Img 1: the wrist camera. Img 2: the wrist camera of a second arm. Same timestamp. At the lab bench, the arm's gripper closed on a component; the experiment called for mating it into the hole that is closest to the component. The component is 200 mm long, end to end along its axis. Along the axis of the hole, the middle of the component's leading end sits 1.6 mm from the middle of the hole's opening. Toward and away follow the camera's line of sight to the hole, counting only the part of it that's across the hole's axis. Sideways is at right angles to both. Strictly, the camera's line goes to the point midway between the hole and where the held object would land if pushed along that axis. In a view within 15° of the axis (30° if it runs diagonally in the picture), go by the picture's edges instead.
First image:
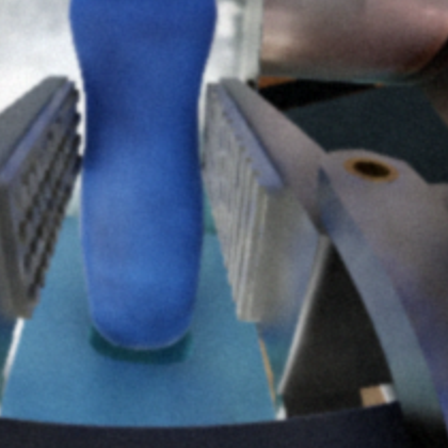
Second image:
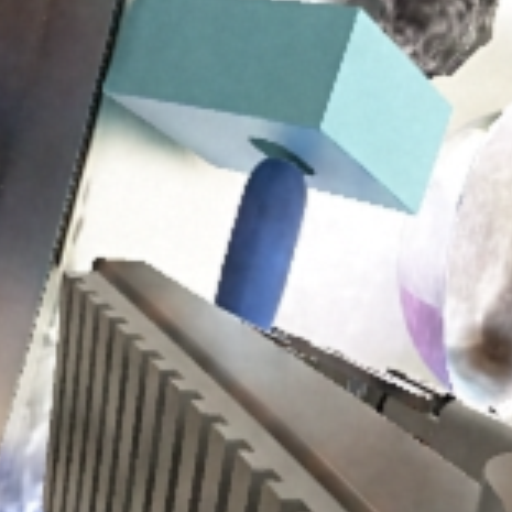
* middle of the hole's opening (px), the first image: (141, 338)
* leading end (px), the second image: (285, 161)
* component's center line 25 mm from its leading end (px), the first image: (141, 284)
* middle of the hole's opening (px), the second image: (282, 156)
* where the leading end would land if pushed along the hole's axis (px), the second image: (286, 157)
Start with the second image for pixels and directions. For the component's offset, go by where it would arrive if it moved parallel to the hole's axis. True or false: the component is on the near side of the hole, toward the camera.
True
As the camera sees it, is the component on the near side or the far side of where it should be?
the near side
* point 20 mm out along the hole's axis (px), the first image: (150, 296)
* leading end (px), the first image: (142, 339)
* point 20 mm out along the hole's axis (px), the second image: (265, 204)
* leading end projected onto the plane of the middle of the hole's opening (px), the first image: (141, 342)
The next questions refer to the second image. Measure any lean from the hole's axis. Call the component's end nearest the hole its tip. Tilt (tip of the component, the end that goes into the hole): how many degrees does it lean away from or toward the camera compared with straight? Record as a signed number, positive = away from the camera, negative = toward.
-6°
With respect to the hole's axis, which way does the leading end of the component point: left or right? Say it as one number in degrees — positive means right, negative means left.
-5
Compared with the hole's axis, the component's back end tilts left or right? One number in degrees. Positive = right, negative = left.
+5
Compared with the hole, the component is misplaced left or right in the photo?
Right
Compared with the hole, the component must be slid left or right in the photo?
Left
